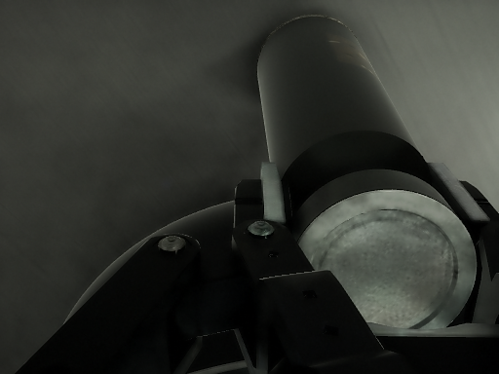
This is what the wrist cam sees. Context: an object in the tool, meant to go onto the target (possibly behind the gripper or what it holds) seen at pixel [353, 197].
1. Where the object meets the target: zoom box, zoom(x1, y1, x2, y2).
zoom(170, 50, 460, 340)
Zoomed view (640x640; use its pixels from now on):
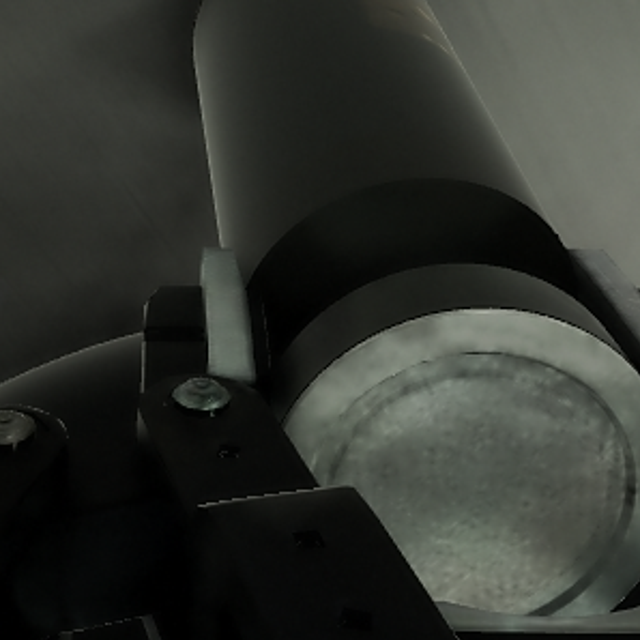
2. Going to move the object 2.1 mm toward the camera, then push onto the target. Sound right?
Not yet. Swing the object's back end 13 degrees away from the camera, pivoting on its leading end. Then make that move, and push it straight on.
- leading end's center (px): (443, 440)
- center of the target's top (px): (404, 326)
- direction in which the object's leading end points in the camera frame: [0.01, -0.37, 0.93]
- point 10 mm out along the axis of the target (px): (421, 378)
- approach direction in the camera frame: [-0.04, -0.56, 0.83]
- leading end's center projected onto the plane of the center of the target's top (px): (410, 339)
